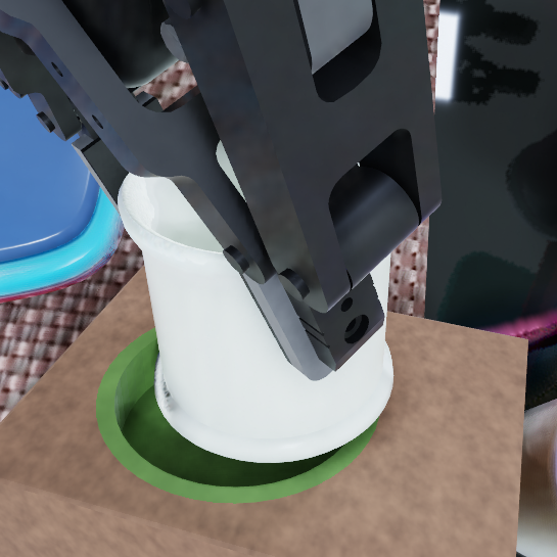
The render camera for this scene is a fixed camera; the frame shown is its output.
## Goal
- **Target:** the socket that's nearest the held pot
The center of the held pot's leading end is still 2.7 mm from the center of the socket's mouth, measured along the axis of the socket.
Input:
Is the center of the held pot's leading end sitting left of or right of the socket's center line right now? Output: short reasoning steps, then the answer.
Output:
Leading end at (274, 373), socket at (240, 389)
Gap along the axis ≈ 2.7 mm
Pushed straight in, it lands at (274, 381)
Its miss has a component of 33.6 px right
Scale that way ≈ 3.63 px/mm
Offset = 33.6 / 3.63 = 9.3 mm
=> right
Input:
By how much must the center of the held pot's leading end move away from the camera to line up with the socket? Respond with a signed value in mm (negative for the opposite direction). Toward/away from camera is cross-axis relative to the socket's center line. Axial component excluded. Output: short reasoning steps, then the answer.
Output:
Leading end at (274, 373), socket at (240, 389)
Gap along the axis ≈ 2.7 mm
Pushed straight in, it lands at (274, 381)
Its miss has a component of 7.8 px away from the camera
Scale that way ≈ 2.48 px/mm
Offset = 7.8 / 2.48 = 3.1 mm
=> -3.1
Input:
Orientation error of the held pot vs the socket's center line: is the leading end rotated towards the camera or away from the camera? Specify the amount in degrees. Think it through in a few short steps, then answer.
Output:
If it were straight, the held pot would be seen about 49° from end-on
It's seen about 47° from end-on
Its rear end leans 49 - 47 = 2° towards the camera, so its leading end points away from the camera
=> 2° away
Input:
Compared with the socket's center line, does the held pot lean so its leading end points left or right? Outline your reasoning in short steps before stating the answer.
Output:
Leading end at (274, 373)
10 mm back along its center line: (273, 346)
If it were straight, that would be at (275, 345)
The difference has a component of 1.9 px left
At about 3.72 px/mm, that's 1.9 / 3.72 = 0.5 mm
Its rear end leans asin(0.5 / 10) = 3° that way, so its leading end points right
=> right
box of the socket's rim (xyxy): [114, 316, 362, 487]
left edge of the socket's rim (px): (115, 390)
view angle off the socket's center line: 47°
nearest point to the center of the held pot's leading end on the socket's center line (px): (240, 381)
